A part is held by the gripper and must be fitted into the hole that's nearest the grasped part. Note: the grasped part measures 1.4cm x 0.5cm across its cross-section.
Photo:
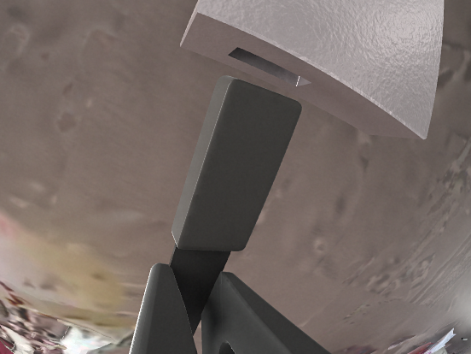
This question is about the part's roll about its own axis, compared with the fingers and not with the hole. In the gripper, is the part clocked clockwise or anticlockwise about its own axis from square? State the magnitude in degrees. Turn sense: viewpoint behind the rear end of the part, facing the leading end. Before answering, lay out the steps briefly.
Across its leading end, its midline runs from (225, 74) to (296, 100)
Square in the fingers, that would run from (222, 73) to (300, 101)
So it's rolled about 10° clockwise
=> clockwise, 10°

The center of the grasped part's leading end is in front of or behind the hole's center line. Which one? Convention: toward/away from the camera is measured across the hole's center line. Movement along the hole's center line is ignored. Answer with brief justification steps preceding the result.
Leading end at (263, 87), hole at (269, 68)
Gap along the axis ≈ 5.5 mm
Pushed straight in, it lands at (273, 57)
Its miss has a component of 10.7 px toward the viewer
Scale that way ≈ 1.98 px/mm
Offset = 10.7 / 1.98 = 5.4 mm
=> in front

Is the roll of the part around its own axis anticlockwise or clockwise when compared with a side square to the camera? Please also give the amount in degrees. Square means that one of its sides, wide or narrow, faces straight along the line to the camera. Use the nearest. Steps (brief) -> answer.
Across its leading end, its midline runs from (225, 74) to (296, 100)
Square to the camera, that would run from (222, 73) to (304, 103)
So it's rolled about 31° clockwise
=> clockwise, 31°

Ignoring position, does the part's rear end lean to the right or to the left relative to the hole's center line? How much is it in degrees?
left, 1°

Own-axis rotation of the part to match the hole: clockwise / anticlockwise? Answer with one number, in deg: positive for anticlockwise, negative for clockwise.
11

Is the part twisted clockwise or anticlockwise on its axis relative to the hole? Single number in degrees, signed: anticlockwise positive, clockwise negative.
-11

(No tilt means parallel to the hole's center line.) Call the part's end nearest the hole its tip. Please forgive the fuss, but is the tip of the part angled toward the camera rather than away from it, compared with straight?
Yes

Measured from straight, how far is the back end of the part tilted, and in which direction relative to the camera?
15°, away from the camera

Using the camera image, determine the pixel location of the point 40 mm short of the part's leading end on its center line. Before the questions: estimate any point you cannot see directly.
(193, 281)

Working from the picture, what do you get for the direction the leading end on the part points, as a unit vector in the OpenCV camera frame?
[0.30, -0.88, -0.36]
